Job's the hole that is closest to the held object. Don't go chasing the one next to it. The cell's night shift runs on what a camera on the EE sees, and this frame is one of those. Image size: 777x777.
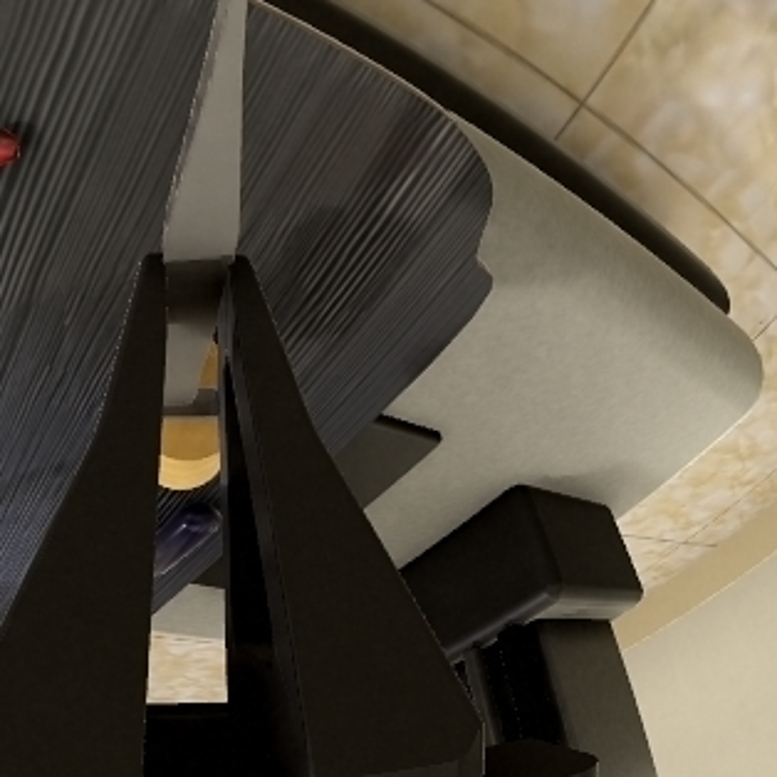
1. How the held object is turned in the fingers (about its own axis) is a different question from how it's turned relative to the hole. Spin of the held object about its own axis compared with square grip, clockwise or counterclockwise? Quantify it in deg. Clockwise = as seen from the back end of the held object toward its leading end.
counterclockwise, 2°
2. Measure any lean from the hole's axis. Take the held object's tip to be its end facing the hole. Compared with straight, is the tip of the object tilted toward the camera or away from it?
The tip is tilted 4° toward the camera.
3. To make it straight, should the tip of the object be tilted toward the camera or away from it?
The tip should be tilted 4° away from the camera.
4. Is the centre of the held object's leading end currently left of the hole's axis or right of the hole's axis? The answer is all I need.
left
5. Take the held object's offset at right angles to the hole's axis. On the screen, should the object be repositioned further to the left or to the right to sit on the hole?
It should be repositioned further to the right.
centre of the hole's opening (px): (187, 402)
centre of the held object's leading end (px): (175, 399)
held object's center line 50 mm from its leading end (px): (190, 296)
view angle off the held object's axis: 20°
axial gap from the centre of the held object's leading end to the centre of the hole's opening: 0.05 cm
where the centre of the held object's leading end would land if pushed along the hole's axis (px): (175, 400)
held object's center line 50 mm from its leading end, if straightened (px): (185, 317)
